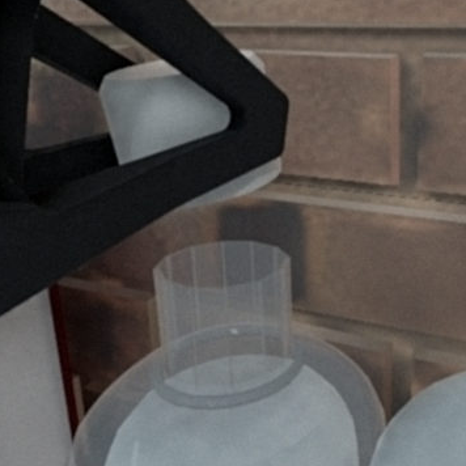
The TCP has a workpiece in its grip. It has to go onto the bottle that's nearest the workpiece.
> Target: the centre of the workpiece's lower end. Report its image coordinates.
[207, 179]
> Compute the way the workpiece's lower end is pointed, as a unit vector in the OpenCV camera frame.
[0.12, 0.91, 0.39]
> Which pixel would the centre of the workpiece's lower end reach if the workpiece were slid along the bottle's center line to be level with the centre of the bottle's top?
[212, 247]
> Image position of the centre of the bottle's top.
[223, 262]
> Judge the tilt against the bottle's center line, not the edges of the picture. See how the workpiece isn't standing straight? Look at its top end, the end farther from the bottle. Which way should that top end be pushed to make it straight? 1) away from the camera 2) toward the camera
1
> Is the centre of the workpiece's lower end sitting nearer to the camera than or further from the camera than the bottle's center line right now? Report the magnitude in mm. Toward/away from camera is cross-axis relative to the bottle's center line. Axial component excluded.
further, 11.4 mm
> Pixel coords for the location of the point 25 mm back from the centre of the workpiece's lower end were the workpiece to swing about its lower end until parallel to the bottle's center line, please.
[200, 79]
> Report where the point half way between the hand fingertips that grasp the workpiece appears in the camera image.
[232, 126]
